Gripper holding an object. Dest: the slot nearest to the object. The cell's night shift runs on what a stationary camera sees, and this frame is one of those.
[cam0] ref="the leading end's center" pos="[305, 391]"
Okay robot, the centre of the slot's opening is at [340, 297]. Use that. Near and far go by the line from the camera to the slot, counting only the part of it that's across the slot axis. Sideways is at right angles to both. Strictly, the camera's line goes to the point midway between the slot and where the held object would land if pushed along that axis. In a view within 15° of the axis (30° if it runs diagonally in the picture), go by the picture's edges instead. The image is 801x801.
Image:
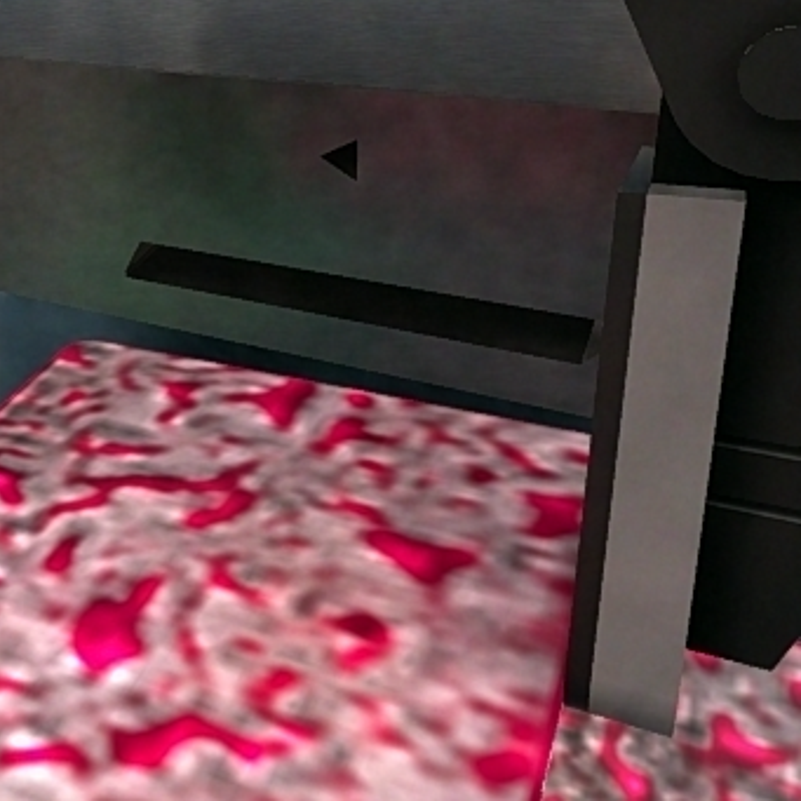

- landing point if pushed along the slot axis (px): [374, 289]
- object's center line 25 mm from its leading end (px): [212, 529]
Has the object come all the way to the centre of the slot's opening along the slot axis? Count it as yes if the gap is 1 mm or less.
no
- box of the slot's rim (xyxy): [126, 245, 614, 358]
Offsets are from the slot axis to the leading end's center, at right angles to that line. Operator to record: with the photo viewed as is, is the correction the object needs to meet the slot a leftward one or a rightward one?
Leftward
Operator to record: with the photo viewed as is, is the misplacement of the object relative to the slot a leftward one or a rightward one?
Rightward
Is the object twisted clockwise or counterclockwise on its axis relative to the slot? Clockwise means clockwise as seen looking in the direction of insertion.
counterclockwise
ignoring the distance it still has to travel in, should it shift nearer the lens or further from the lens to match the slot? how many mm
further from the lens, 3.7 mm
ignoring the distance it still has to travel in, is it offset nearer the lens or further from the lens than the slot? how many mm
nearer the lens, 3.7 mm
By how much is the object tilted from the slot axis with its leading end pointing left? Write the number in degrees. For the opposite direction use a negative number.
0
